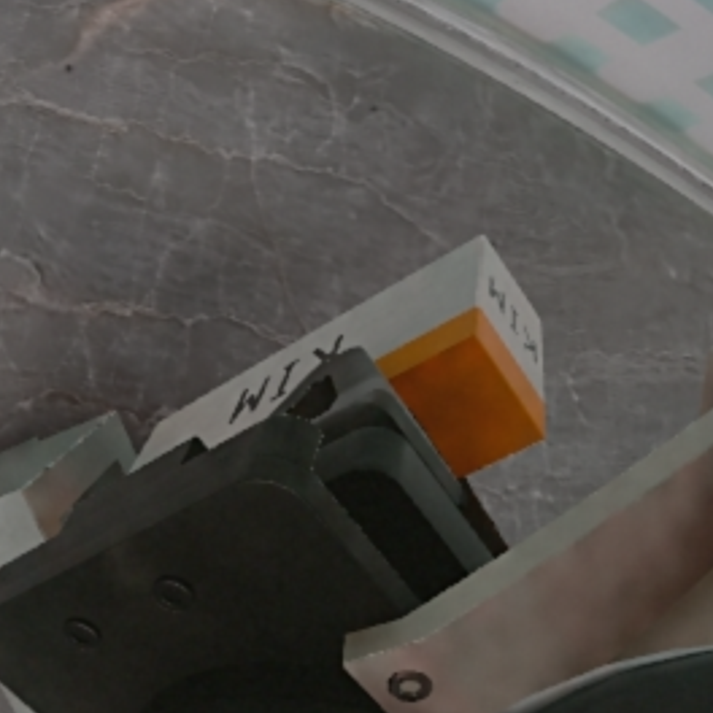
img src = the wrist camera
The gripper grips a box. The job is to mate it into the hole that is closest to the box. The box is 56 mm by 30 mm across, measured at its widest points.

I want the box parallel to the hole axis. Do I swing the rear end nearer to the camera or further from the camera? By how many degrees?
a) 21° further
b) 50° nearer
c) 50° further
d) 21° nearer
a
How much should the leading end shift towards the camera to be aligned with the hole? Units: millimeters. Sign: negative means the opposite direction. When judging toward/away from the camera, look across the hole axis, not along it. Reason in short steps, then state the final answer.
Leading end at [158, 510], hole at [115, 537]
Gap along the axis ≈ 11.9 mm
Pushed straight in, it lands at [124, 523]
Its miss has a component of 13.3 px further from the camera
Scale that way ≈ 1.2 px/mm
Offset = 13.3 / 1.2 = 11.1 mm
Final answer: 11.1
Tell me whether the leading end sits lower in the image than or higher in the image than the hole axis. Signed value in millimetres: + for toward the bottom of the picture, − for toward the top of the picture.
-3.2
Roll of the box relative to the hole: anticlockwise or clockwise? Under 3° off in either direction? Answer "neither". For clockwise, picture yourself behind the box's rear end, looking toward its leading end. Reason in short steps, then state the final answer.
Across its leading end, its midline runs from [126, 475] to [190, 544]
Matched to the hole, that would run from [131, 468] to [185, 551]
So it's rolled about 15° anticlockwise
Final answer: anticlockwise
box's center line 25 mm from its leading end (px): [219, 479]
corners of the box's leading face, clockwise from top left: [157, 422], [216, 488], [161, 608], [90, 536]
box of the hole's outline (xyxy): [58, 457, 160, 633]
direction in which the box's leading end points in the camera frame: [-0.73, 0.39, 0.56]
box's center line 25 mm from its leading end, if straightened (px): [234, 482]
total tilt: 22°
